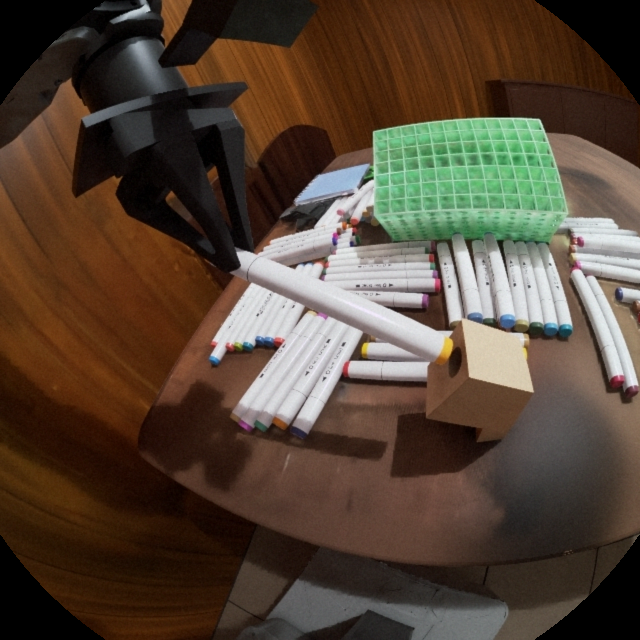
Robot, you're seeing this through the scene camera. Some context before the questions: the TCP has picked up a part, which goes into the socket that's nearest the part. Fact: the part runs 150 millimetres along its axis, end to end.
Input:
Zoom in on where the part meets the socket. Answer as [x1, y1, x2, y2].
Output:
[320, 270, 490, 440]
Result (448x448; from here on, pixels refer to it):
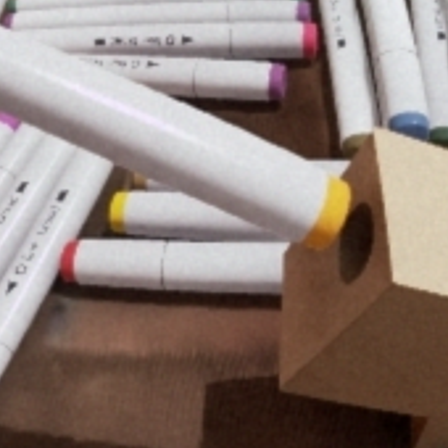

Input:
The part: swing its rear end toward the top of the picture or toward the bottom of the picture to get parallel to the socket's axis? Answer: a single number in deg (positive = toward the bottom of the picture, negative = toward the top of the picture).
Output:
9

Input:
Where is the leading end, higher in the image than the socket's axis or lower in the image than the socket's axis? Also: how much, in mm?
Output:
Higher, 3.8 mm

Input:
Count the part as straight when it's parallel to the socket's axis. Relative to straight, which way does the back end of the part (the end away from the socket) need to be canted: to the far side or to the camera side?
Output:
Camera side

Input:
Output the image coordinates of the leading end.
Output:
(335, 217)

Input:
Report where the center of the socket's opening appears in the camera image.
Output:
(355, 242)

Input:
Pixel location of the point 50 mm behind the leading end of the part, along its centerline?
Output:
(106, 114)

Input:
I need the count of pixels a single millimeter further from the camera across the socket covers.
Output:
2.1

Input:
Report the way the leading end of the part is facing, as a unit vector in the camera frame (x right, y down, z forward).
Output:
[0.89, 0.40, -0.20]

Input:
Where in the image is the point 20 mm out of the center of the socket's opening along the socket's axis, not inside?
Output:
(267, 219)

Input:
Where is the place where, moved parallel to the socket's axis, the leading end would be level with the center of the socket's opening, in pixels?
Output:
(363, 225)
